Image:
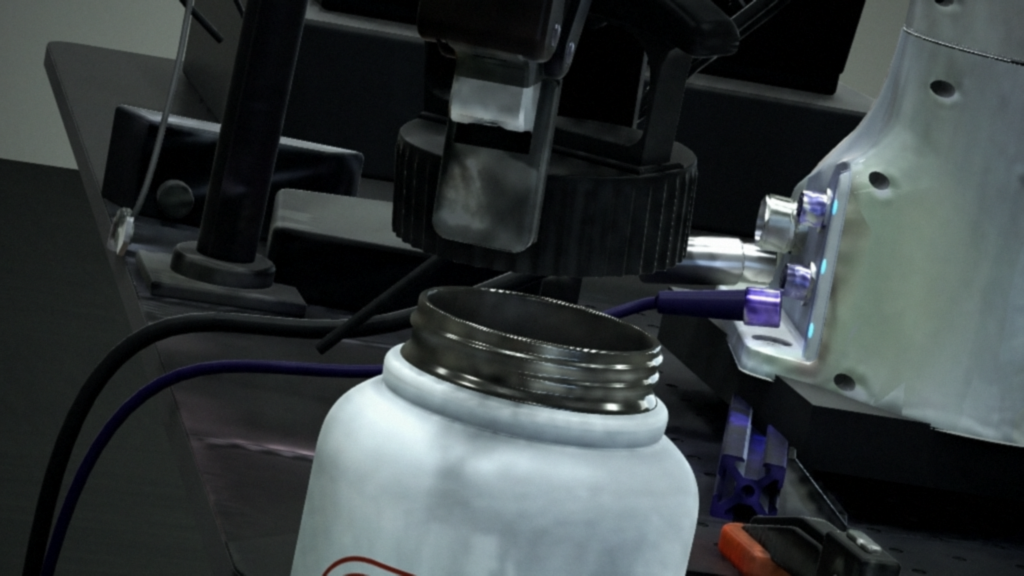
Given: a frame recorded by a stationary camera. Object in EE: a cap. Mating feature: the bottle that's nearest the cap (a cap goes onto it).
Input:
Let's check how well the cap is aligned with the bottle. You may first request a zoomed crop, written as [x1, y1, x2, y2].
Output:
[290, 30, 770, 510]
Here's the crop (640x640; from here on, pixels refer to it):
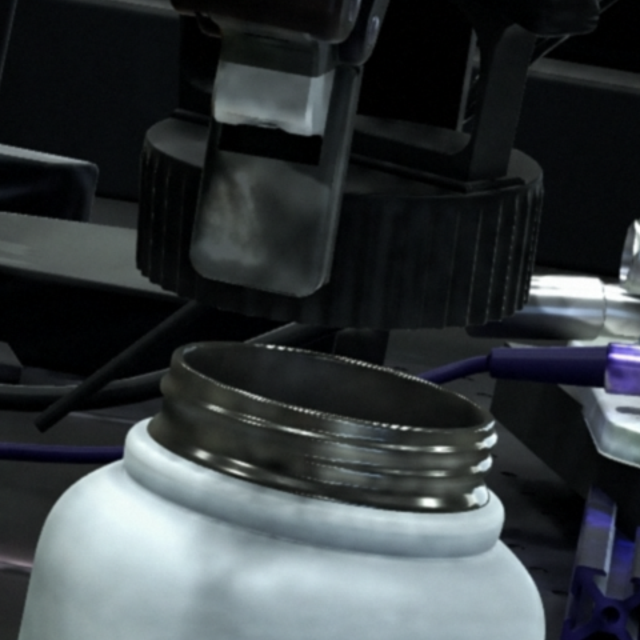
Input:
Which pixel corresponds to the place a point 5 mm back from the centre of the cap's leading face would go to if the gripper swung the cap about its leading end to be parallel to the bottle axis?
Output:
(338, 253)
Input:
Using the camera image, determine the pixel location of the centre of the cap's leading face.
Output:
(332, 281)
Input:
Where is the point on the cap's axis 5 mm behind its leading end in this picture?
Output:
(335, 253)
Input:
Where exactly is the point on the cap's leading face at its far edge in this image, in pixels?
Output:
(340, 239)
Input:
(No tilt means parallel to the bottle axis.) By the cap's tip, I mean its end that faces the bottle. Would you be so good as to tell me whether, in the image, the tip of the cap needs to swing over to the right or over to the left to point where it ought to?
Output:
It needs to swing 6° over to the left.
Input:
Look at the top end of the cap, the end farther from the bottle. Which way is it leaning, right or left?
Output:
Left
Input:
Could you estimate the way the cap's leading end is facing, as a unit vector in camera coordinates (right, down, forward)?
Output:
[-0.09, 0.97, 0.24]
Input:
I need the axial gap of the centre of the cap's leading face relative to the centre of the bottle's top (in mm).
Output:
18
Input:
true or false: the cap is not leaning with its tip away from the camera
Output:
false
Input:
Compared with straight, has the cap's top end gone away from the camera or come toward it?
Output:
Toward
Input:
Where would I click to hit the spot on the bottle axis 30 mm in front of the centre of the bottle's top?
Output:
(370, 217)
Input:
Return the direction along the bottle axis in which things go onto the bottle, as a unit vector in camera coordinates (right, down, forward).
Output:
[-0.21, 0.96, 0.18]
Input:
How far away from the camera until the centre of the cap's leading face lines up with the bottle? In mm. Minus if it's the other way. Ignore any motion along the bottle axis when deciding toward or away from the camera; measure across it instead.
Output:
2
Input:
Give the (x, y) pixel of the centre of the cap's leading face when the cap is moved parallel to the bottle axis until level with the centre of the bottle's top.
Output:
(311, 380)
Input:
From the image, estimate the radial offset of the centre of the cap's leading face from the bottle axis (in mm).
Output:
4
